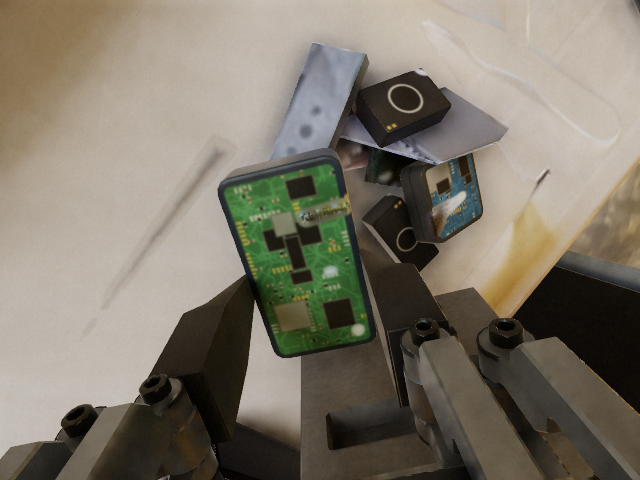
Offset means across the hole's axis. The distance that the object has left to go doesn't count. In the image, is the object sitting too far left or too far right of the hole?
Left
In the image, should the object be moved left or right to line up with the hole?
Right
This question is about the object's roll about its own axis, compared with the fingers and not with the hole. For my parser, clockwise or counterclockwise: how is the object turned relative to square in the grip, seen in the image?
clockwise
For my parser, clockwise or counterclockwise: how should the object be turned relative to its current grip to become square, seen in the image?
counterclockwise
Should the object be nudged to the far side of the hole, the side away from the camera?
No
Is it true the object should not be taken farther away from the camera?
Yes
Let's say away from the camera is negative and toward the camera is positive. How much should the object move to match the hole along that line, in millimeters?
+24 mm
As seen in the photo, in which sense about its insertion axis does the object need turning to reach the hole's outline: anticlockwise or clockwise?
anticlockwise
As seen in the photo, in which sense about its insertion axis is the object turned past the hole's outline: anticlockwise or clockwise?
clockwise
